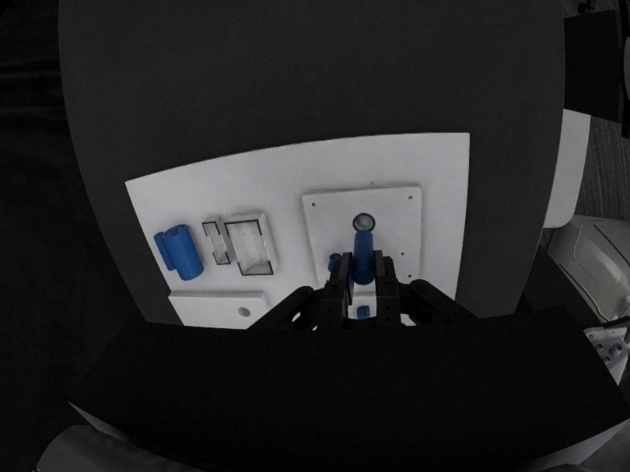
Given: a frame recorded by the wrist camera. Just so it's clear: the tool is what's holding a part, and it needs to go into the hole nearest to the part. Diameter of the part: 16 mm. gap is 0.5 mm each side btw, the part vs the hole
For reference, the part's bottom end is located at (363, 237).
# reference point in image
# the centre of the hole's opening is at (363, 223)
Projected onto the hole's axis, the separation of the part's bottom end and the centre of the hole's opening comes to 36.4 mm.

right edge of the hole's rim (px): (372, 223)
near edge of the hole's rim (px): (363, 215)
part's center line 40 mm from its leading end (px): (363, 268)
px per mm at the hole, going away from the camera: 0.9
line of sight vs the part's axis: 34°
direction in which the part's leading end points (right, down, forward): [0.07, -0.58, 0.81]
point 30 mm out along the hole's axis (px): (363, 239)
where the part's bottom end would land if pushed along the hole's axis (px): (363, 218)

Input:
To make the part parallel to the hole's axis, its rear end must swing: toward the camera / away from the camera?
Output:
toward

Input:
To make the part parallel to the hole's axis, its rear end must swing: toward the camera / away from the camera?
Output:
toward

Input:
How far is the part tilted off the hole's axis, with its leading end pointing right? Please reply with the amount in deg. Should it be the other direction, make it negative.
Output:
0

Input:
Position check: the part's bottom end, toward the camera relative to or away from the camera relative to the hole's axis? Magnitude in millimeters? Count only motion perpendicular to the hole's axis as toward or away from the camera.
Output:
toward, 5.2 mm

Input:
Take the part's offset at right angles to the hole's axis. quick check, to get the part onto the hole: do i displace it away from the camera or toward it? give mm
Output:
away from the camera, 5.2 mm
